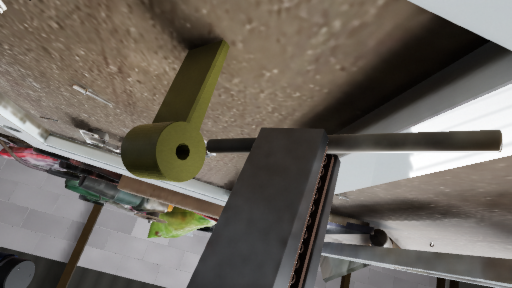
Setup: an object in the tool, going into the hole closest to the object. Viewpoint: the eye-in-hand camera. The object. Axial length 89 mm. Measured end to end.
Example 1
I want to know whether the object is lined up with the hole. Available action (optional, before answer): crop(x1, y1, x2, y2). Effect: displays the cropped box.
crop(150, 70, 290, 210)
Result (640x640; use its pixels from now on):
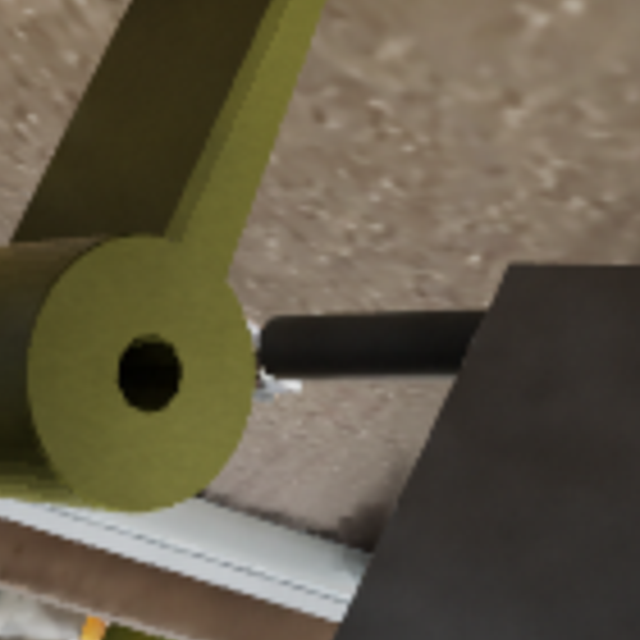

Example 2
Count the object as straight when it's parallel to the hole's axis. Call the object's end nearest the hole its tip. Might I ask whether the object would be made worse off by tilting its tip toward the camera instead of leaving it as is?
Yes

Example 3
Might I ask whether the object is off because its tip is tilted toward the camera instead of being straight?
Yes

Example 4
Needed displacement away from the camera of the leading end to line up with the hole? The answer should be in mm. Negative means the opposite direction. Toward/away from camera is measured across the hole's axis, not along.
-2.5

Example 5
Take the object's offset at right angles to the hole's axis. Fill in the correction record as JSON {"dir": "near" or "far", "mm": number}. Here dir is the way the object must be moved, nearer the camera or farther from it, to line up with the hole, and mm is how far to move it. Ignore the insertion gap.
{"dir": "near", "mm": 2.5}
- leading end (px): (276, 348)
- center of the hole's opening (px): (150, 373)
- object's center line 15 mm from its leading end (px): (420, 345)
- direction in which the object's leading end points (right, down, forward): [-0.85, 0.02, 0.52]
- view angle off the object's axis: 50 degrees
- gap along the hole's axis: 14.1 mm
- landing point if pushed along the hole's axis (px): (173, 348)
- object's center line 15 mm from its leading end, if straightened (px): (404, 347)
